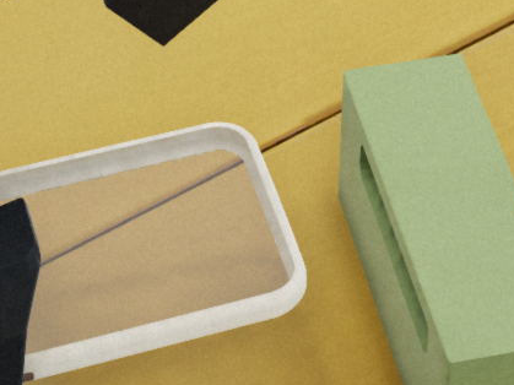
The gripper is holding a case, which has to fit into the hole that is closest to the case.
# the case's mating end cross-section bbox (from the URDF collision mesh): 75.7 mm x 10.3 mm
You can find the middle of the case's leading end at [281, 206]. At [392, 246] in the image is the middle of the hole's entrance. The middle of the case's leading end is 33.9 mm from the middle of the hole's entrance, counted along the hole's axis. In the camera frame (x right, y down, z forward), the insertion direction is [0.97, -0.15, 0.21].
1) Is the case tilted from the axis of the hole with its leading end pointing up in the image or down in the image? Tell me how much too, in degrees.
up, 5°
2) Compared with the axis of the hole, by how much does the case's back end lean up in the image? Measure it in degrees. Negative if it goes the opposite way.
-5
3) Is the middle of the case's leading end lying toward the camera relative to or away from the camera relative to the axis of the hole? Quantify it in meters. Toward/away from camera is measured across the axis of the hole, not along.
toward, 0.0122 m
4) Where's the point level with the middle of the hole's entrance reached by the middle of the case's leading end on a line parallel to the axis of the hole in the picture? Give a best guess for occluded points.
[391, 189]
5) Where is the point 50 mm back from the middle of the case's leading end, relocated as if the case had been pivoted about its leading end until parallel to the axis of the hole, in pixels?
[113, 233]
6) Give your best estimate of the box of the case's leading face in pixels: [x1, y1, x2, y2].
[252, 126, 311, 291]
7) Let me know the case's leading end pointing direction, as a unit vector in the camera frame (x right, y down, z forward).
[0.95, -0.23, 0.20]
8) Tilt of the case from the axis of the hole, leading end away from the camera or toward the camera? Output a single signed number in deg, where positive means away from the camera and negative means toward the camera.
-1
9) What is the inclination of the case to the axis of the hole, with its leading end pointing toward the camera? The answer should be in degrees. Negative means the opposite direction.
1
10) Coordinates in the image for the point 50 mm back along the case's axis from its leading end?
[116, 247]
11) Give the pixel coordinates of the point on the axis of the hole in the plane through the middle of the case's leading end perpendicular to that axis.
[283, 264]
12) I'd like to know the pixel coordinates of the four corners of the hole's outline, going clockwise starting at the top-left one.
[360, 140], [429, 328], [426, 359], [359, 171]
